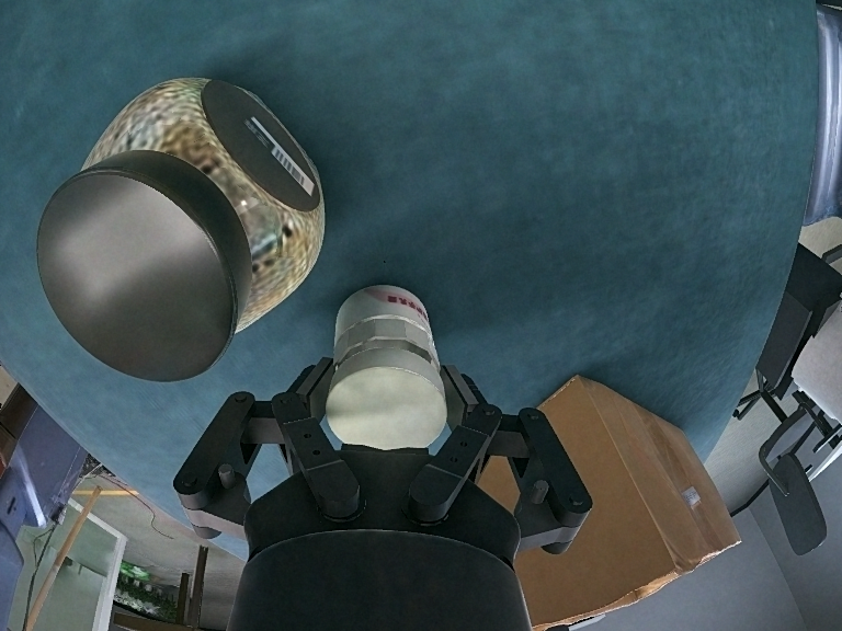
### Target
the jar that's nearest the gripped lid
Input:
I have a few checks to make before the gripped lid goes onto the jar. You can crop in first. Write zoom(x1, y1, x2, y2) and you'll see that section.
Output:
zoom(290, 280, 490, 480)
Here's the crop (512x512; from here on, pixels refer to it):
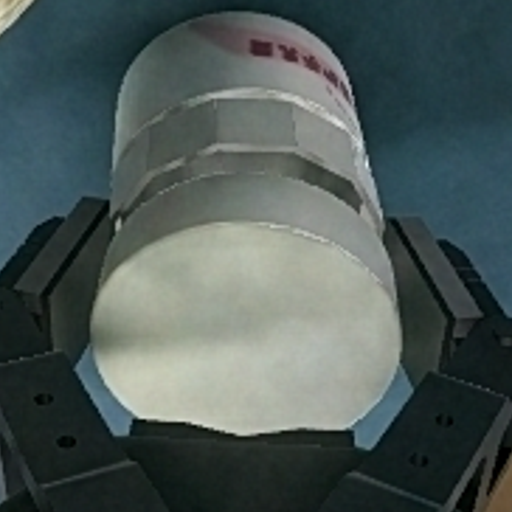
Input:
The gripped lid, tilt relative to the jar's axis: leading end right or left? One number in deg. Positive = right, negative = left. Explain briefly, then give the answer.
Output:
Leading end at (247, 293)
10 mm back along its center line: (246, 329)
If it were straight, that would be at (251, 334)
The difference has a component of 4.8 px left
At about 5.68 px/mm, that's 4.8 / 5.68 = 0.8 mm
Its tail end leans asin(0.8 / 10) = 5° that way, so its leading end points right
Answer: 5
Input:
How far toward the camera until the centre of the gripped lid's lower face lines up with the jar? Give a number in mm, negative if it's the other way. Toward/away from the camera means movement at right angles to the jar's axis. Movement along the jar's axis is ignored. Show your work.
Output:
Leading end at (247, 293), jar at (245, 250)
Gap along the axis ≈ 6.8 mm
Pushed straight on, it lands at (245, 266)
Its miss has a component of 16.3 px away from the camera
Scale that way ≈ 3.73 px/mm
Offset = 16.3 / 3.73 = 4.4 mm
Answer: 4.4
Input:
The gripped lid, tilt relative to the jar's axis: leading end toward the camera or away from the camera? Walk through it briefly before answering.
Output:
Leading end at (247, 293)
10 mm back along its center line: (246, 329)
If it were straight, that would be at (251, 334)
The difference has a component of 5.4 px toward the camera
At about 3.64 px/mm, that's 5.4 / 3.64 = 1.5 mm
Its tail end leans asin(1.5 / 10) = 9° that way, so its leading end points away from the camera
Answer: Away
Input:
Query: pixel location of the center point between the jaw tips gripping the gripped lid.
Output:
(249, 245)
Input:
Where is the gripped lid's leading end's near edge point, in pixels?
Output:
(239, 169)
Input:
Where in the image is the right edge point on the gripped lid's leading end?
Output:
(394, 288)
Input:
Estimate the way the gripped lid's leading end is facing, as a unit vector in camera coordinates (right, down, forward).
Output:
[-0.04, -0.46, 0.89]
